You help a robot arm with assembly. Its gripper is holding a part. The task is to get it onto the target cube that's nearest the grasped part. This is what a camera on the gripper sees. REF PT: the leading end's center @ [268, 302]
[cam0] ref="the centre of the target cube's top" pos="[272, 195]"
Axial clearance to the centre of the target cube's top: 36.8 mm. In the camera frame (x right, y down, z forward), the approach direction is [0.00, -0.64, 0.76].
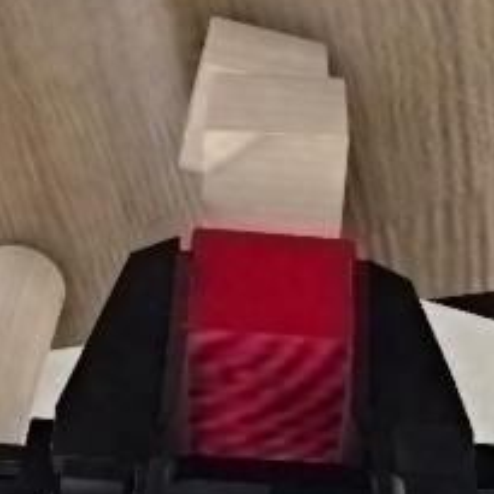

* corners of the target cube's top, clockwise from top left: [201, 130], [350, 137], [339, 257], [201, 251]
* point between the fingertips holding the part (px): [270, 302]
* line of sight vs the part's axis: 34 degrees
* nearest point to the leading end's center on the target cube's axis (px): [268, 302]
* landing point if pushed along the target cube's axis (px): [273, 195]
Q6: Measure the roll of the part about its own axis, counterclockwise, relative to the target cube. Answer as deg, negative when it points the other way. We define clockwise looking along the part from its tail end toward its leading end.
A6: -2
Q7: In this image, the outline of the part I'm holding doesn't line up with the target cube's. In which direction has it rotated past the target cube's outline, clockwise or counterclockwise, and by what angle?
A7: Clockwise, 2°.
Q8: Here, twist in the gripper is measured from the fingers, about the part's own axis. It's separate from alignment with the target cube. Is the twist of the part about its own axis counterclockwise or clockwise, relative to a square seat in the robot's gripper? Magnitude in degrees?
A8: clockwise, 1 degree
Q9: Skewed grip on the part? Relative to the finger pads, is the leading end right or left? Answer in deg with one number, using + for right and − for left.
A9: 0
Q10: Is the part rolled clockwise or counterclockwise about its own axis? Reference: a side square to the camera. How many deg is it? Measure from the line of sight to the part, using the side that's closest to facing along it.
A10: clockwise, 3 degrees
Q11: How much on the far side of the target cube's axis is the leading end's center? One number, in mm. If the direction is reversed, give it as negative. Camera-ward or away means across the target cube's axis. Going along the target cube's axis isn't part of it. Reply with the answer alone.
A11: -0.1
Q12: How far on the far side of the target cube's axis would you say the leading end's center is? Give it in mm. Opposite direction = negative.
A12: -0.1
